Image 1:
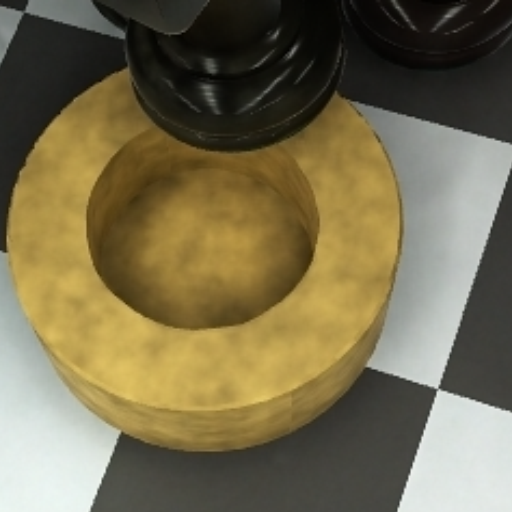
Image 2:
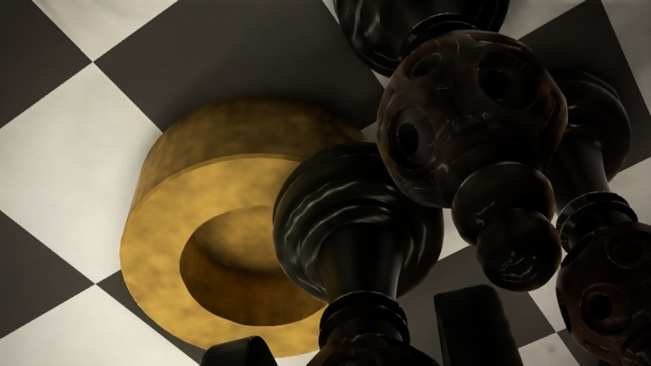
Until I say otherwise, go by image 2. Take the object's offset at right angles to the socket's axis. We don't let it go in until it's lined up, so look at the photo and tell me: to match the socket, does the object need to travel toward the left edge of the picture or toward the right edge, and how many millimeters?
Toward the left edge, 17 mm
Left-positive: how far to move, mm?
17 mm
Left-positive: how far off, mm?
-17 mm
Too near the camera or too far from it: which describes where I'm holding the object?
Too near the camera.
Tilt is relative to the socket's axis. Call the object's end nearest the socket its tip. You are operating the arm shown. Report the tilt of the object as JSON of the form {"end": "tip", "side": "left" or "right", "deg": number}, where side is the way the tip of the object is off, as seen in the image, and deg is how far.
{"end": "tip", "side": "right", "deg": 2}
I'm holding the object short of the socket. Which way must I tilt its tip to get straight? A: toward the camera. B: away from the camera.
A
